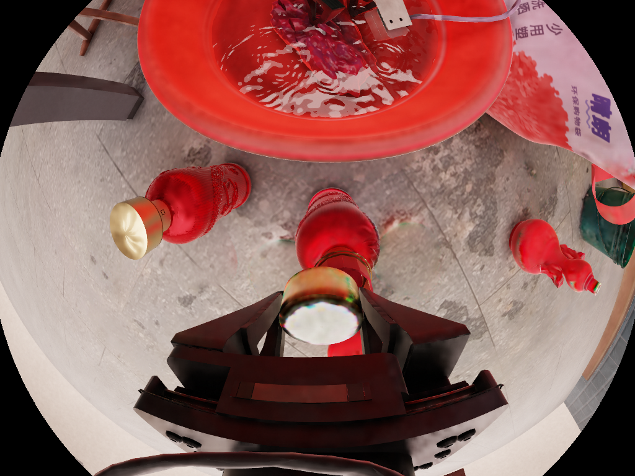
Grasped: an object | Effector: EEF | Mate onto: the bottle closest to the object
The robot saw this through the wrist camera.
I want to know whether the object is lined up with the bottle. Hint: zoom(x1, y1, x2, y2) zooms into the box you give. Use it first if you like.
zoom(210, 220, 380, 390)
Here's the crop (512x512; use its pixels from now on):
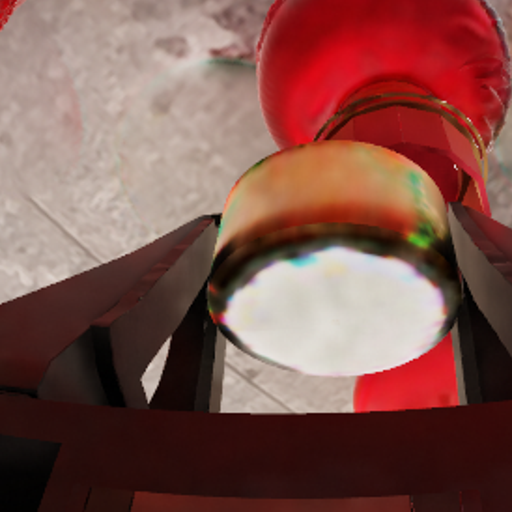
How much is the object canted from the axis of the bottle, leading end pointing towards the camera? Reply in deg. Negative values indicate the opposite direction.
10
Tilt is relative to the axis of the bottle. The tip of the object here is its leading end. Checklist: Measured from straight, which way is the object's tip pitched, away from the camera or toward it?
The tip is pitched 10° toward the camera.
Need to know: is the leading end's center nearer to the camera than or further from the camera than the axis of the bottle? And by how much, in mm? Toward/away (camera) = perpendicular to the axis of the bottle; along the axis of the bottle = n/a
Nearer, 7.8 mm
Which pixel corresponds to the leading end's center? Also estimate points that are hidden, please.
(334, 225)
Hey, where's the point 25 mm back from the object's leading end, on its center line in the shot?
(336, 324)
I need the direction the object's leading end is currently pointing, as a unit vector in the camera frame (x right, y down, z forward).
[0.00, -0.52, 0.85]
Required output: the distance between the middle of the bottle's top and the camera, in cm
15.3 cm
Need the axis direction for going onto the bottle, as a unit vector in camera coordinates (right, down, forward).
[0.02, -0.36, 0.93]
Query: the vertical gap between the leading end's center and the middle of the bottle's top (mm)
10.7 mm
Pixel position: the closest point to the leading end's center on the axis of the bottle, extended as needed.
(406, 250)
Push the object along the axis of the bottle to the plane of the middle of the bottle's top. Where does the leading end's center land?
(335, 196)
